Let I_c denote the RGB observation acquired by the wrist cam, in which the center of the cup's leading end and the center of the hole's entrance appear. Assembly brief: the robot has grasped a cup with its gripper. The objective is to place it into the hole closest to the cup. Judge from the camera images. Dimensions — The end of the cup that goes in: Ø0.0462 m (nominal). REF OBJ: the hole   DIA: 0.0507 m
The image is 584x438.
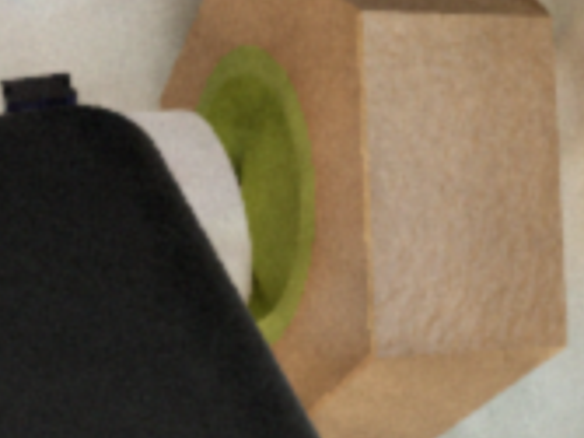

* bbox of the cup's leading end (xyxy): [164, 109, 253, 327]
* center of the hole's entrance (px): (241, 198)
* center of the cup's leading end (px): (205, 219)
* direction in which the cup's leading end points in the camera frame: [0.96, -0.19, 0.21]
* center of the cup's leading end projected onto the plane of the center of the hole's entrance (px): (247, 218)
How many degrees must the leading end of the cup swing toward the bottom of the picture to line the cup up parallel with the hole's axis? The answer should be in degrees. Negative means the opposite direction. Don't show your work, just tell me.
10
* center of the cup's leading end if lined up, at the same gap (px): (198, 199)
